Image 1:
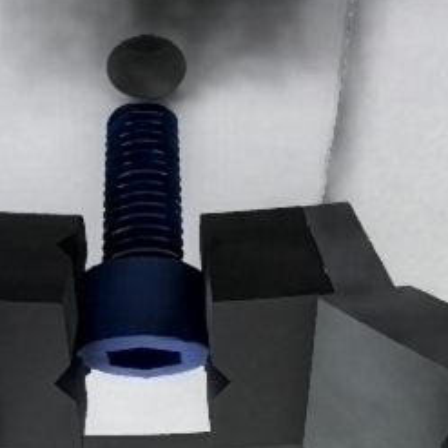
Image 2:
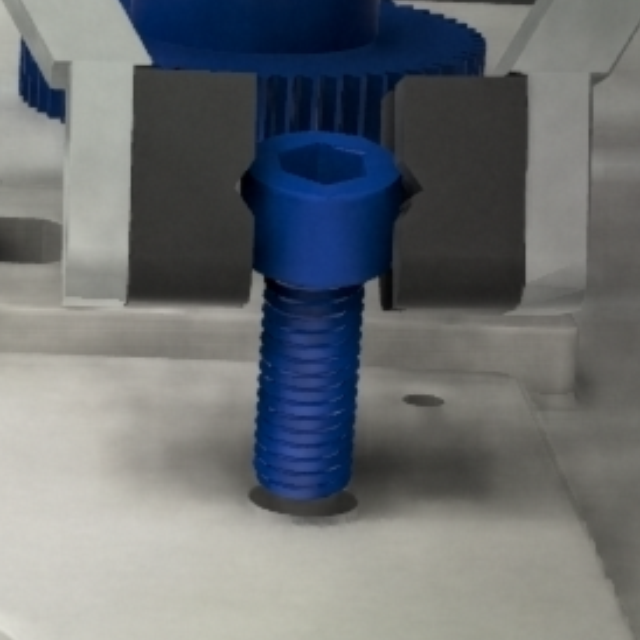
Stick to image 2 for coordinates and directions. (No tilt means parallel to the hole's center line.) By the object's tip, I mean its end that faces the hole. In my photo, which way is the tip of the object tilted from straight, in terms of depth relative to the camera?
Away from the camera
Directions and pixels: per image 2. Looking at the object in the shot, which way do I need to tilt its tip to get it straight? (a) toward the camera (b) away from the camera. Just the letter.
a
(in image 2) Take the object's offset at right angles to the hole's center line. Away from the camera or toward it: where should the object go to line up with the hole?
Away from it
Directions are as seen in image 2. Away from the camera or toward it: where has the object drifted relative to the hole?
Toward it
